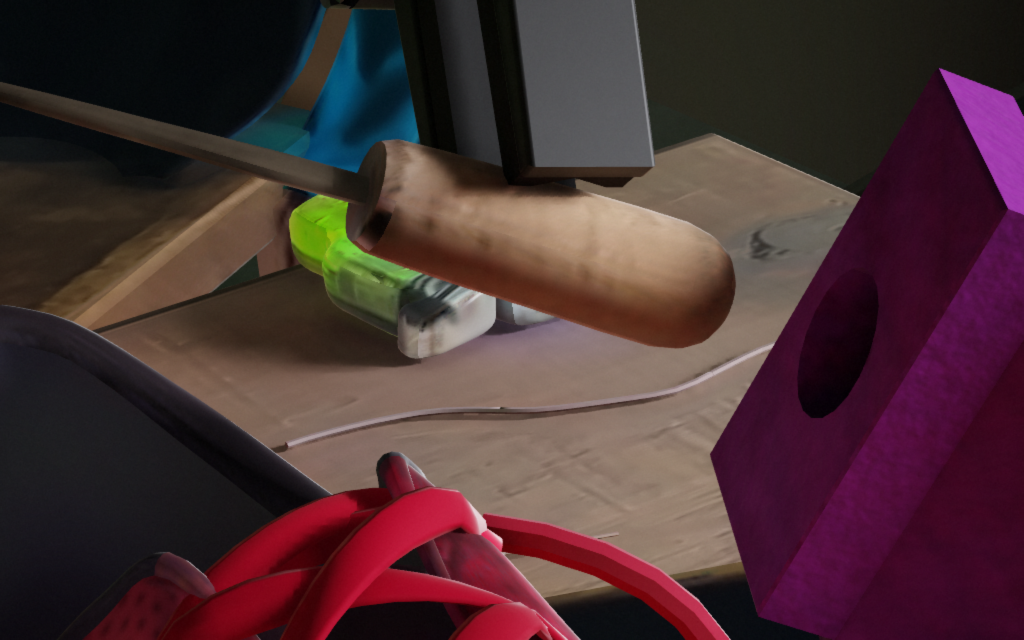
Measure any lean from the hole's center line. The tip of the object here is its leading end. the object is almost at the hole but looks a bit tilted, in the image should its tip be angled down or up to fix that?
its tip should be angled down.
